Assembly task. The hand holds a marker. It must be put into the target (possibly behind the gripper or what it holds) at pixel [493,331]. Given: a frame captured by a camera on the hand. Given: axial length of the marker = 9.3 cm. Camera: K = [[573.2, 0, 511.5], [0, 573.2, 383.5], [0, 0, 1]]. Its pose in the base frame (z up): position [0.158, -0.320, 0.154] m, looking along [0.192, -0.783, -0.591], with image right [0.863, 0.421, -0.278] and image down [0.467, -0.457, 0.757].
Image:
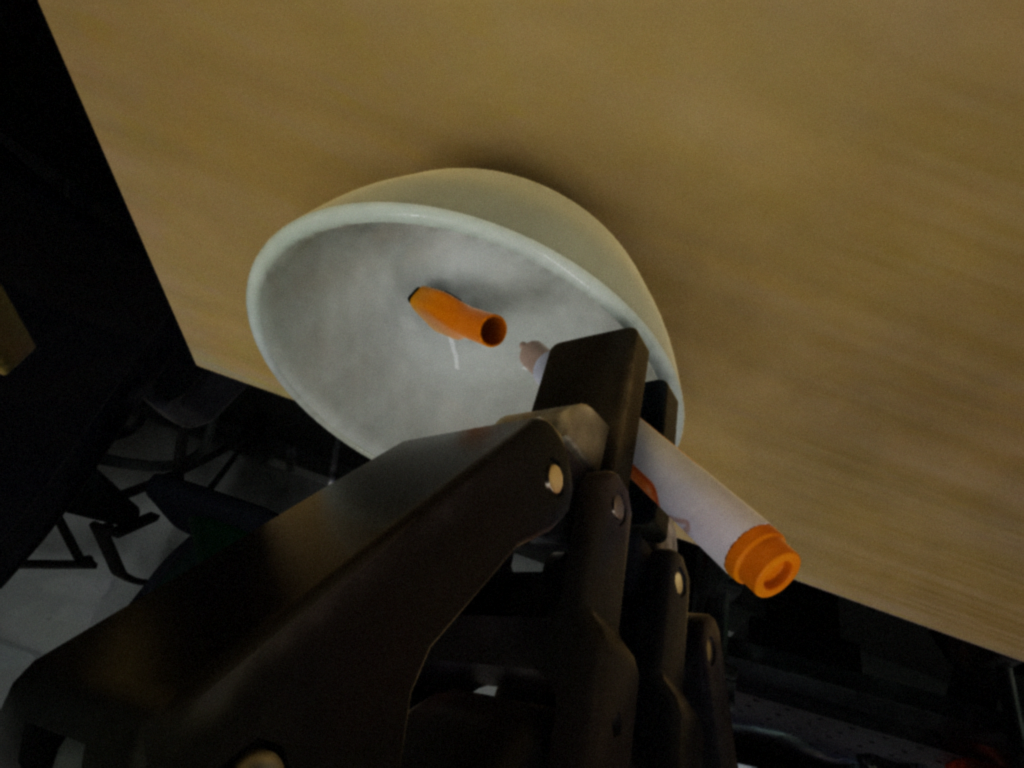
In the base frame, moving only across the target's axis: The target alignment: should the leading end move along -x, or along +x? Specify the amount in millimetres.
+x, 2 mm
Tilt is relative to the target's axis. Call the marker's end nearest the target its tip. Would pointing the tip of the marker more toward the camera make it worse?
No
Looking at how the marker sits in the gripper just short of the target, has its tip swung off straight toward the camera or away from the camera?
Its tip has swung 5.1° away from the camera.
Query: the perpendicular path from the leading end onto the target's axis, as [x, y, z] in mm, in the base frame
[2.3, -0.1, -1.8]
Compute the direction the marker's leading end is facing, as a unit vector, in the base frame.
[-0.38, -0.60, -0.70]
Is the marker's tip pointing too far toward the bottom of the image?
No
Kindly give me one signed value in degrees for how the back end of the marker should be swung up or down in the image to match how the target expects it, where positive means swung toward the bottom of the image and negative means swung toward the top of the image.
-12.7°
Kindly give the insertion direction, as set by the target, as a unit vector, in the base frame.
[-0.44, -0.74, -0.51]
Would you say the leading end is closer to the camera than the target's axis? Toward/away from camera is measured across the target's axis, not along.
yes
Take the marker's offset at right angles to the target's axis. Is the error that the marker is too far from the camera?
No
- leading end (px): [521, 344]
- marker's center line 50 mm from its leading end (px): [618, 434]
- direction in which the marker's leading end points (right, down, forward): [-0.39, -0.43, 0.81]
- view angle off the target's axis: 33.2°
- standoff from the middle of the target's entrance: 20 mm
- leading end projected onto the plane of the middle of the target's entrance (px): [485, 331]
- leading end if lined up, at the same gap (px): [530, 343]
